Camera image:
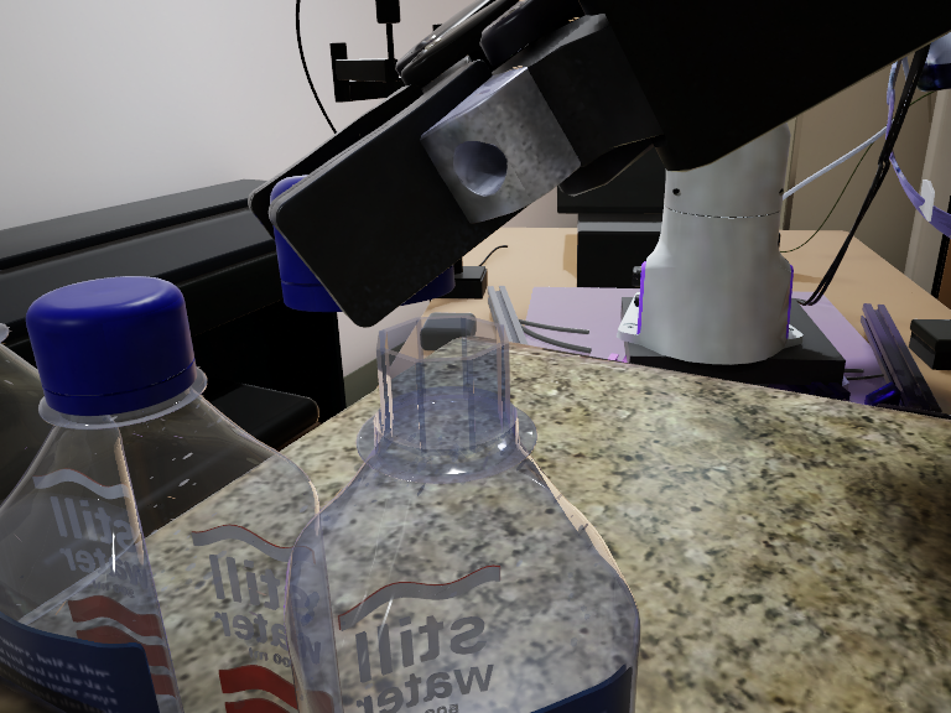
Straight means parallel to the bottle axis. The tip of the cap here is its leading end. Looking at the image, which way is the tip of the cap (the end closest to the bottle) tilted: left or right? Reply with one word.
right
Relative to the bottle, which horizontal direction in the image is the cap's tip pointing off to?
Right
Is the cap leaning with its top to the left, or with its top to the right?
Top to the left
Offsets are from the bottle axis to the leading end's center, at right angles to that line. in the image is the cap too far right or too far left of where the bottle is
too far left
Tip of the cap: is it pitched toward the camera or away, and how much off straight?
Toward, 7.1°
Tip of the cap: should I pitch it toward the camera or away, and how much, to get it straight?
Away, 7.1°
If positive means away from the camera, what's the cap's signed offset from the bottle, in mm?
+4.1 mm
